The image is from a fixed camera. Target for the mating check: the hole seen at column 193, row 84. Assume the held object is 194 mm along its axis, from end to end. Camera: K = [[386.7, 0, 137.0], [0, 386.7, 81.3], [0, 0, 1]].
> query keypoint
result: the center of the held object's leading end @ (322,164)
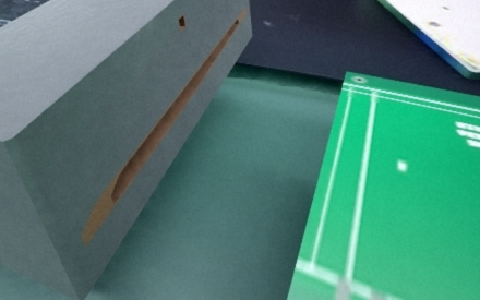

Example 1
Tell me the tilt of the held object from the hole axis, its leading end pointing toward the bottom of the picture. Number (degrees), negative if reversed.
-10
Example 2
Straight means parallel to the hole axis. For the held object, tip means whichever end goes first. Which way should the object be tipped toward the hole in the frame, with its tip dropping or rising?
dropping
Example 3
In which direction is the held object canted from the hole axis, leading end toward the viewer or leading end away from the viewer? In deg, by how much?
toward, 5 degrees
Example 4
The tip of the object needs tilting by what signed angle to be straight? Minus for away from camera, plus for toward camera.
-5°
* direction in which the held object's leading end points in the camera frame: [-0.86, -0.23, 0.45]
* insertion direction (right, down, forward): [-0.85, -0.06, 0.53]
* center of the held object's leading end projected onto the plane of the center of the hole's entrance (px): (190,143)
